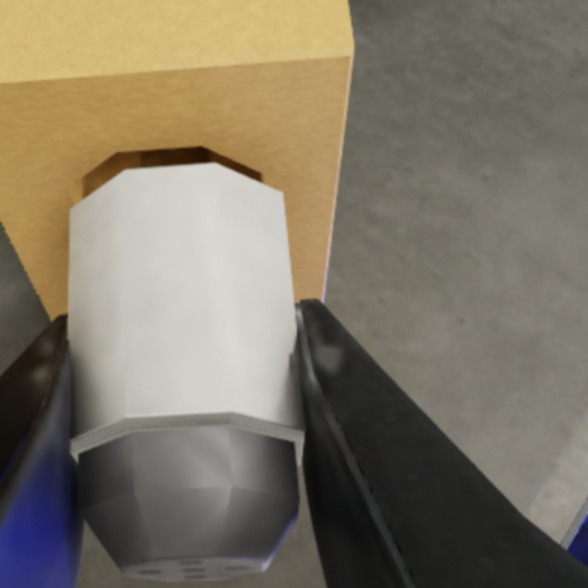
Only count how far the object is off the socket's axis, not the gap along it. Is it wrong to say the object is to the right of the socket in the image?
No

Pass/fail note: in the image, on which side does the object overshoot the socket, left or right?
Right

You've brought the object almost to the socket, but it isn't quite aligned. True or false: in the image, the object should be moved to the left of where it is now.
True

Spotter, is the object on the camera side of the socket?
Yes

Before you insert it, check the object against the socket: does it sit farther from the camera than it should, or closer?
Closer

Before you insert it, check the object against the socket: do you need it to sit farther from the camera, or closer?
Farther
